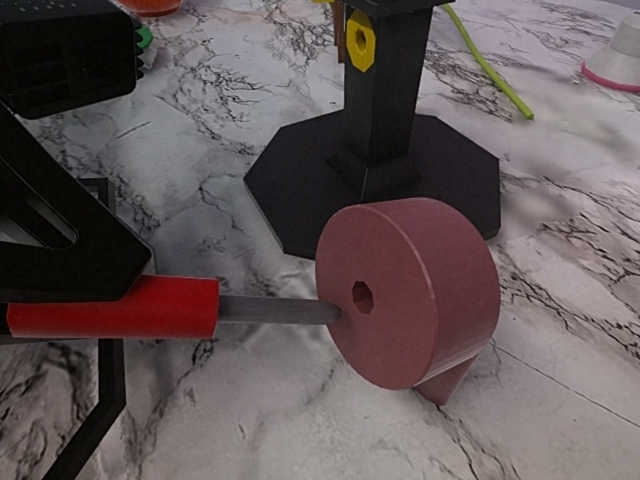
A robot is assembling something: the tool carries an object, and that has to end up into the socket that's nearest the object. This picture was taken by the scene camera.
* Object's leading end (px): (340, 312)
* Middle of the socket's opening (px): (362, 297)
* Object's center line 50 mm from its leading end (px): (158, 305)
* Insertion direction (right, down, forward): [0.84, -0.15, 0.51]
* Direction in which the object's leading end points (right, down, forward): [0.93, 0.11, 0.35]
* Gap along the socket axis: 0.0046 m
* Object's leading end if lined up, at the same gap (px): (349, 301)
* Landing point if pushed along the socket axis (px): (352, 309)
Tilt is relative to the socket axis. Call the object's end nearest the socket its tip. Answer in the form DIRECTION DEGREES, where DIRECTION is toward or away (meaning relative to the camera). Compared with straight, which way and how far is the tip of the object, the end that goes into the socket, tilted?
toward 6.1
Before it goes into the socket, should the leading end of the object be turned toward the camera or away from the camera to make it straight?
away
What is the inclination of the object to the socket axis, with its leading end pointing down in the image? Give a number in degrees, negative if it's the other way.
17.2
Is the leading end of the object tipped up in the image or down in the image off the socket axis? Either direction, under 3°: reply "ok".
Down
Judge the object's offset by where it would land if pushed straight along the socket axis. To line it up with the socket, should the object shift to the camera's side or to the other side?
the camera's side
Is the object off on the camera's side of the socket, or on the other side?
the other side
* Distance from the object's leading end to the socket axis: 0.0072 m
